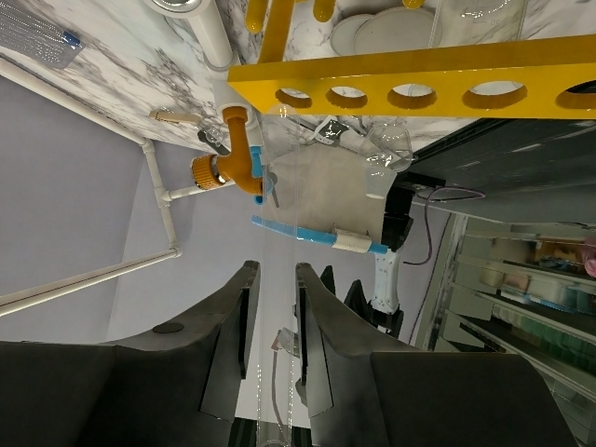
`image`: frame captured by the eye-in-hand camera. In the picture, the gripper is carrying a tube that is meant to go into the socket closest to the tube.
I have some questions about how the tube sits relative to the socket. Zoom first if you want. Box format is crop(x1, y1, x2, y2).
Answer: crop(170, 40, 360, 230)
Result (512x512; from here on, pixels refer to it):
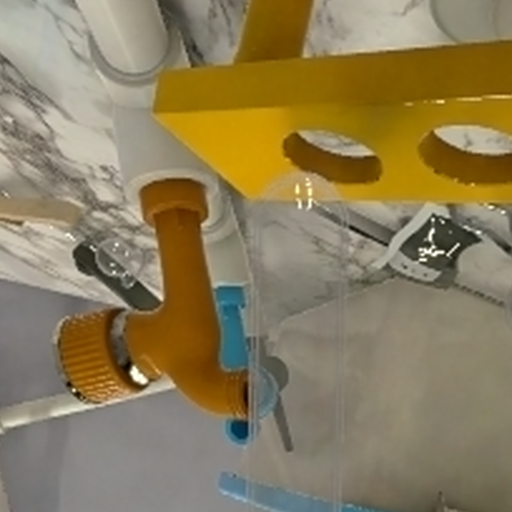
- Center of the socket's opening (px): (332, 160)
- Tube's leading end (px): (302, 175)
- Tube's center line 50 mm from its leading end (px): (296, 419)
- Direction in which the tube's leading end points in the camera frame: [0.03, -1.00, -0.03]
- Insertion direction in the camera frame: [0.22, -0.98, 0.00]
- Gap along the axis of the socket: 7.7 mm
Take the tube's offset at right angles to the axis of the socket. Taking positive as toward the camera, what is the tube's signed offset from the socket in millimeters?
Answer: +6.3 mm
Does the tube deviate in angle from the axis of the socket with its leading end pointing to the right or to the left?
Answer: Left
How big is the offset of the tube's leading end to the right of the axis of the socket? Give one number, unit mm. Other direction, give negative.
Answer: -5.4
